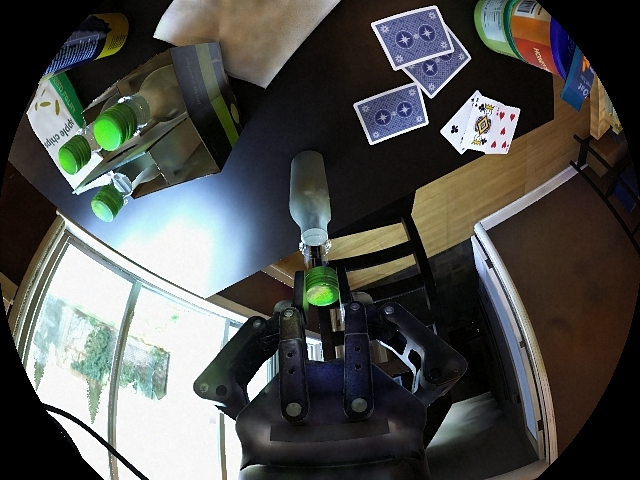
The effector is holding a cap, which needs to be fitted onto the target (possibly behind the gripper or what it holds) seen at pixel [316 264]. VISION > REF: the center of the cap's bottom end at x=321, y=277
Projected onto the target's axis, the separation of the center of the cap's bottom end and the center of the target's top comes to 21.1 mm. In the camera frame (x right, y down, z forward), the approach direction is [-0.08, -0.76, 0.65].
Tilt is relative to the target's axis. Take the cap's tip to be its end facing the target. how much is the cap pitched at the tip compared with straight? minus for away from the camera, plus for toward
-11°
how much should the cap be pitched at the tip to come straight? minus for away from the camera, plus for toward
+11°
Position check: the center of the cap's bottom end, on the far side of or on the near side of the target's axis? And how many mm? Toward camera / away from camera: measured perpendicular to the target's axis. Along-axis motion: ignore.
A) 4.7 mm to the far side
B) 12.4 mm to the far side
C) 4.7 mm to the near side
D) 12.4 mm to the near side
D
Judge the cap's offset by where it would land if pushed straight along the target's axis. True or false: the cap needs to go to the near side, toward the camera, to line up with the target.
False
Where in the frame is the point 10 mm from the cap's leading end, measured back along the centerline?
x=322, y=288
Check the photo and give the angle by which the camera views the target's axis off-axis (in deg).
56°
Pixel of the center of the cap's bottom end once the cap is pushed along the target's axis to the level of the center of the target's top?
x=319, y=255
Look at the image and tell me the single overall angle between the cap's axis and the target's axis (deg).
11°
